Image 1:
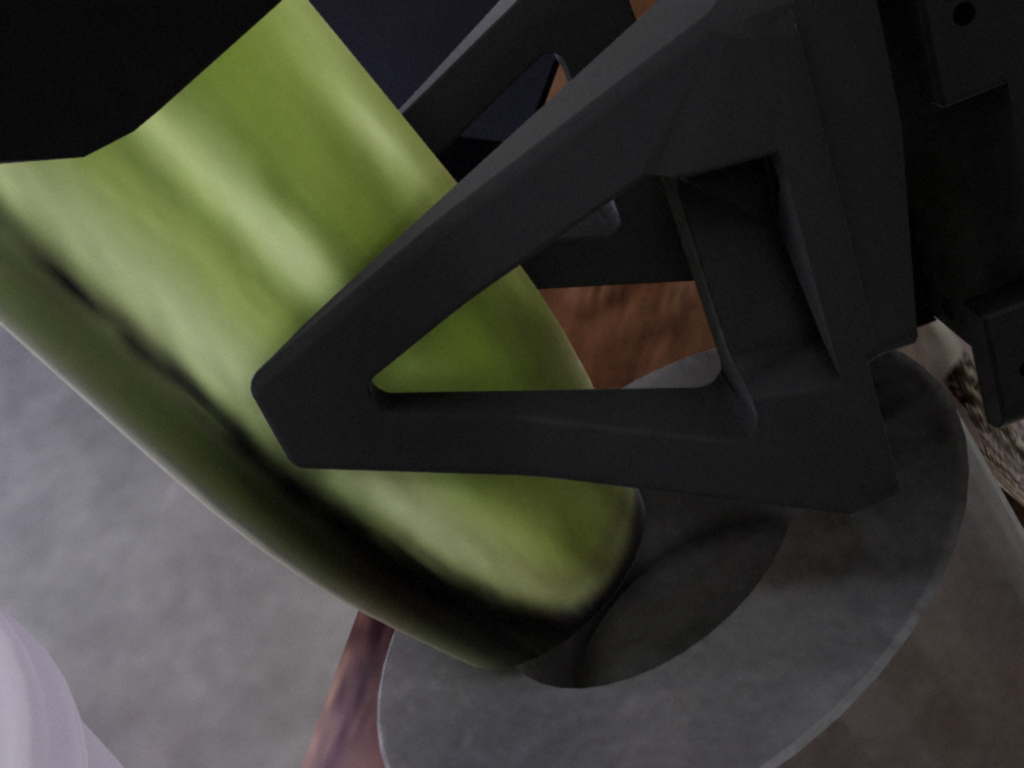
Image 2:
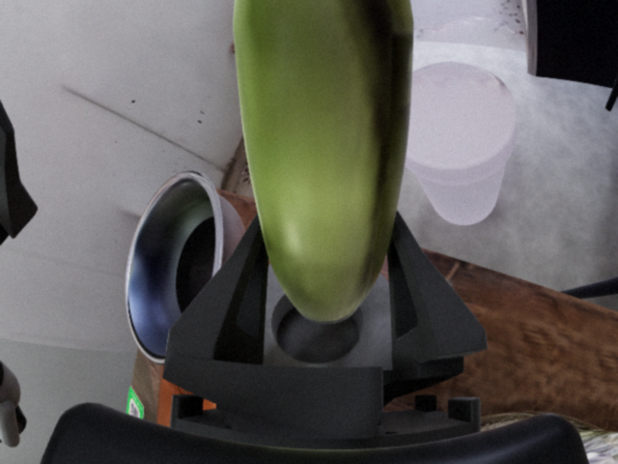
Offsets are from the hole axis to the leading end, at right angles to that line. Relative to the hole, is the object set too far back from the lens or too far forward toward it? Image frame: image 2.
Too far back from the lens, 16.5 mm.

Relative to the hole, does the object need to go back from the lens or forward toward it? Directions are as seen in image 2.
Forward toward the lens, 16.5 mm.

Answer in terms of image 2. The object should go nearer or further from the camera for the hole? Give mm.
Nearer, 16.5 mm.

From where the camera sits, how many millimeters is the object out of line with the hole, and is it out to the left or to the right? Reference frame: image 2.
6.4 mm, to the right

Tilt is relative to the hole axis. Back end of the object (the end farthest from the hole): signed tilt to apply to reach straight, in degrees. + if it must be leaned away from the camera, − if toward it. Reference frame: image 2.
-3.5°

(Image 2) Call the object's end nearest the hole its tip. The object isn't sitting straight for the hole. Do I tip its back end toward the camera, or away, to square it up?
Toward

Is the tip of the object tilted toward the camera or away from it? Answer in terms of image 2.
toward
